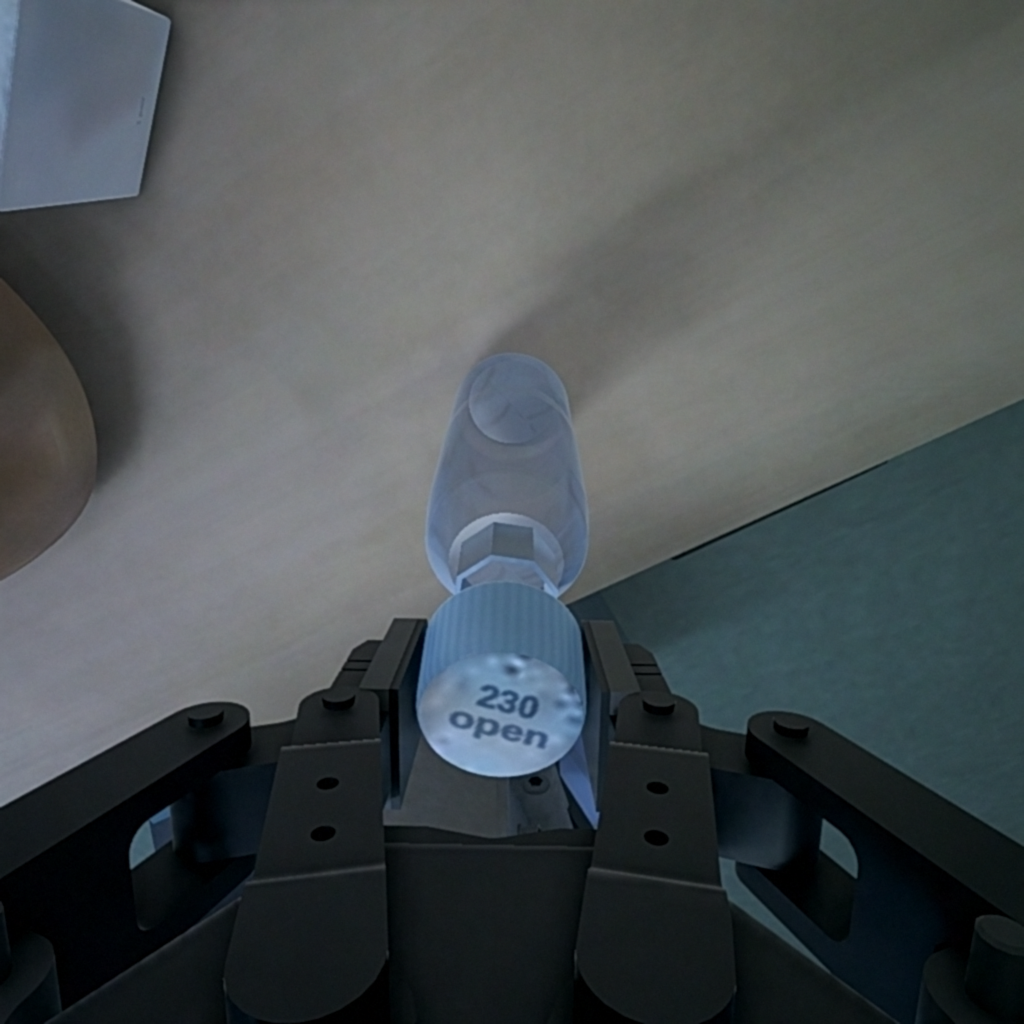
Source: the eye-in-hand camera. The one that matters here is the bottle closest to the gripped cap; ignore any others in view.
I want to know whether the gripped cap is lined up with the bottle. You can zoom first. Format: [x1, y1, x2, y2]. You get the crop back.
[290, 430, 690, 830]
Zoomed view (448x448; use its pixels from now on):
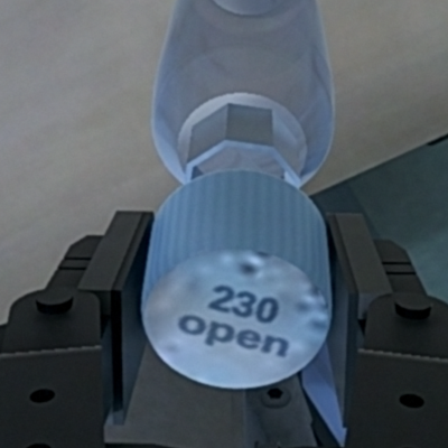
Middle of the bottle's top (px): (240, 192)
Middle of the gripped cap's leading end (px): (239, 240)
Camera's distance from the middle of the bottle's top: 19.2 cm
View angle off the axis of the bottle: 33.3 degrees
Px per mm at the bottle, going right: 4.3
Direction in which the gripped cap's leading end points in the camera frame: [0.01, -0.46, 0.89]
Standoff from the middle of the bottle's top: 31.3 mm
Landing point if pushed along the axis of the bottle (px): (242, 156)

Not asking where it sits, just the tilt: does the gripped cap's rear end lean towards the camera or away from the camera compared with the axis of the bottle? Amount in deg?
Away, 1.3 degrees

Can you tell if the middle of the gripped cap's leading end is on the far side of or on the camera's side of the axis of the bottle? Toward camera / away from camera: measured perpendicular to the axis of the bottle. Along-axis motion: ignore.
Camera's side

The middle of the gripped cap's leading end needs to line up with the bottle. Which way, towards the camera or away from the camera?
Away
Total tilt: 1.3 degrees
